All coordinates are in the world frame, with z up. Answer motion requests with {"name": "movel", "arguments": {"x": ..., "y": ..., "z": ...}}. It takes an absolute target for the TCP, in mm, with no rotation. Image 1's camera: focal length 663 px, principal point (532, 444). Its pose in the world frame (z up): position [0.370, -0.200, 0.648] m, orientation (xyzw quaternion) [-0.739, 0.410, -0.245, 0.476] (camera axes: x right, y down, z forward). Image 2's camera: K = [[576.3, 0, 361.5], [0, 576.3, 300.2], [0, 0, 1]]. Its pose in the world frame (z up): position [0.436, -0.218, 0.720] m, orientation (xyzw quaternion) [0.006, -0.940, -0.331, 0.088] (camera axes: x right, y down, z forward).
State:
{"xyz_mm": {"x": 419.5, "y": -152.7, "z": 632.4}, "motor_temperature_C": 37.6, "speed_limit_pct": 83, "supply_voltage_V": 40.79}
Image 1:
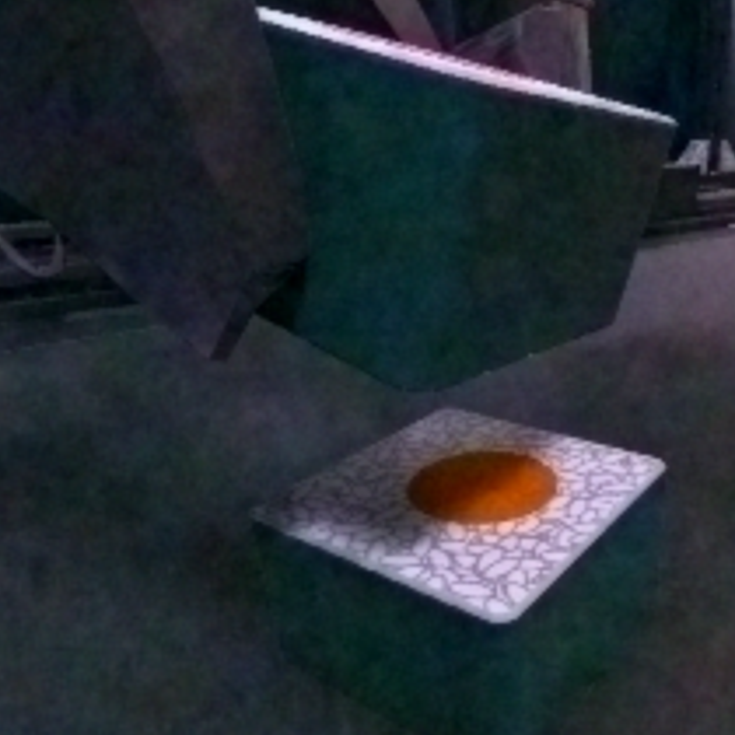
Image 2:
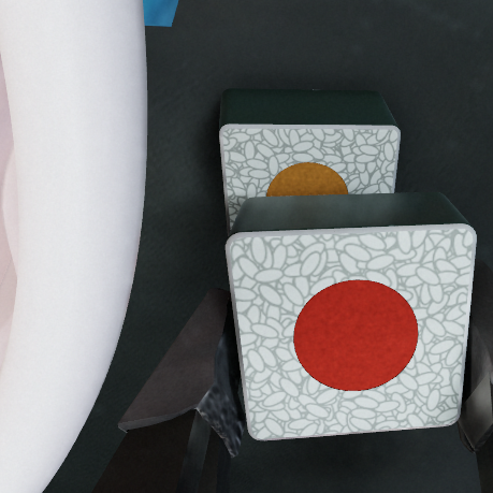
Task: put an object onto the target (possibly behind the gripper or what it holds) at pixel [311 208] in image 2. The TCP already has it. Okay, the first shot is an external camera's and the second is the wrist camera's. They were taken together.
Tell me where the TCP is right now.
{"x": 419.5, "y": -152.7, "z": 632.4}

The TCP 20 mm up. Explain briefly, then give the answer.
Now at {"x": 419.5, "y": -152.7, "z": 632.4}
Move by {"x": 0.0, "y": 0.0, "z": 20.0}
x: 419.5 + 0.0 = 419.5
y: -152.7 + 0.0 = -152.7
z: 632.4 + 20.0 = 652.4
Answer: {"name": "movel", "arguments": {"x": 419.5, "y": -152.7, "z": 652.4}}
